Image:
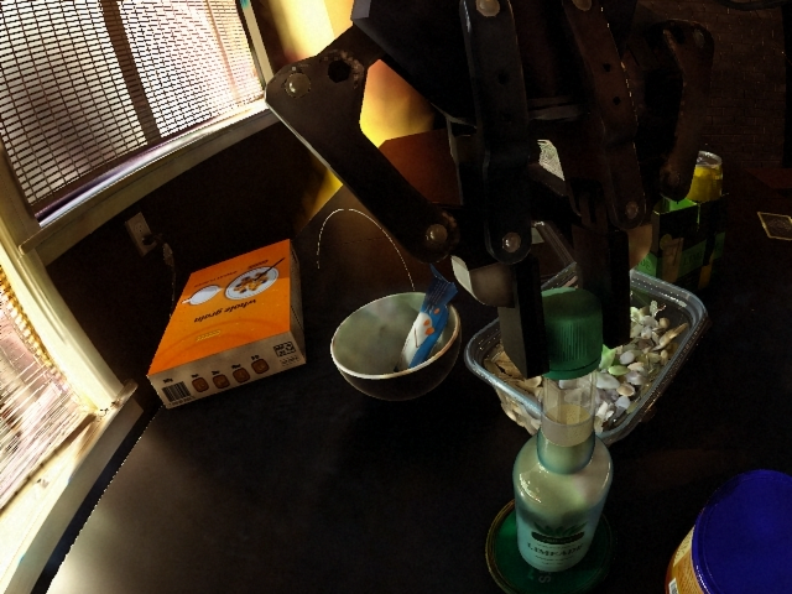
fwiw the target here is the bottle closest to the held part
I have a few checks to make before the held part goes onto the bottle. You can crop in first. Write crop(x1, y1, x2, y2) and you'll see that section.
crop(470, 250, 640, 420)
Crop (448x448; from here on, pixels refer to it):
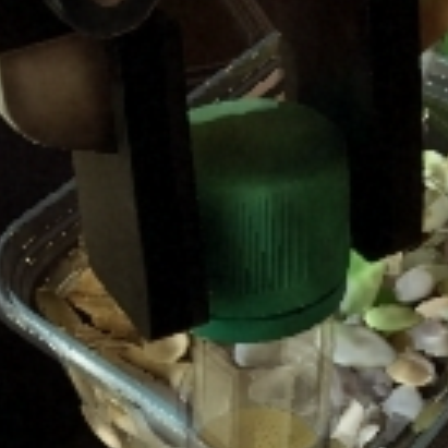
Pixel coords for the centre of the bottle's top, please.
(263, 323)
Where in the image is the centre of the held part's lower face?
(252, 286)
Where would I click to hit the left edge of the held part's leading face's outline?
(157, 289)
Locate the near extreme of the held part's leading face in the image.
(249, 345)
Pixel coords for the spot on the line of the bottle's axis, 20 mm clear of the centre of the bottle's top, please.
(266, 207)
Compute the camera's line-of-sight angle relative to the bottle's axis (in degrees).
44°
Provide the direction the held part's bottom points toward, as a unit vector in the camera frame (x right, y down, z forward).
[0.24, 0.90, 0.37]
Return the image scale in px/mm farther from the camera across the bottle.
5.4
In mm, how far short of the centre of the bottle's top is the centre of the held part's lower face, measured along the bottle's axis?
7.4 mm
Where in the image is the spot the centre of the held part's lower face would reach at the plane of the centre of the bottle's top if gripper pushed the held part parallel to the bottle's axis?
(251, 326)
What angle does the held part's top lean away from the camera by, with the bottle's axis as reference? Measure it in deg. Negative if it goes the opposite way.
10
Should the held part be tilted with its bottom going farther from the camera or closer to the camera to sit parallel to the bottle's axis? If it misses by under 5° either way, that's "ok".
Farther
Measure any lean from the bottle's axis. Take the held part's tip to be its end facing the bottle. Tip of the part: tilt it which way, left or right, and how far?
3° to the left
